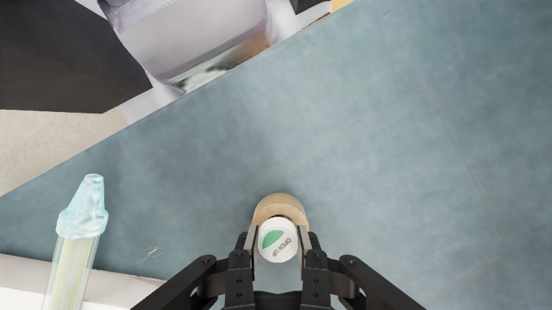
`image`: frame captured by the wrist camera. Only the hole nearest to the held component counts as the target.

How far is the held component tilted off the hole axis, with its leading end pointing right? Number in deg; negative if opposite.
-0.7

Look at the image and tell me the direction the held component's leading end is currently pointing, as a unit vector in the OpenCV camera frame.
[-0.01, -0.14, 0.99]

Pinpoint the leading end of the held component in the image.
[277, 235]

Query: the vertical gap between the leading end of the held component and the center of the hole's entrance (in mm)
17.9 mm

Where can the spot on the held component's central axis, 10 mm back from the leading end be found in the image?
[277, 241]

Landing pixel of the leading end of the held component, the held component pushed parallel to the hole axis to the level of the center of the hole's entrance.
[277, 225]

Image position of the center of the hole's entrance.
[280, 232]

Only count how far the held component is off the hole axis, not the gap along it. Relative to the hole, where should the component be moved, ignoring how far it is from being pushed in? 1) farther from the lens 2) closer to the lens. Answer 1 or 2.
1

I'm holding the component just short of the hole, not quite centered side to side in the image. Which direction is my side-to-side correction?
Rightward.

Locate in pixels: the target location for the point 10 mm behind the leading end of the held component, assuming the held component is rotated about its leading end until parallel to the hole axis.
[277, 241]

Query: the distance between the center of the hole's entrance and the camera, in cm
21.5 cm
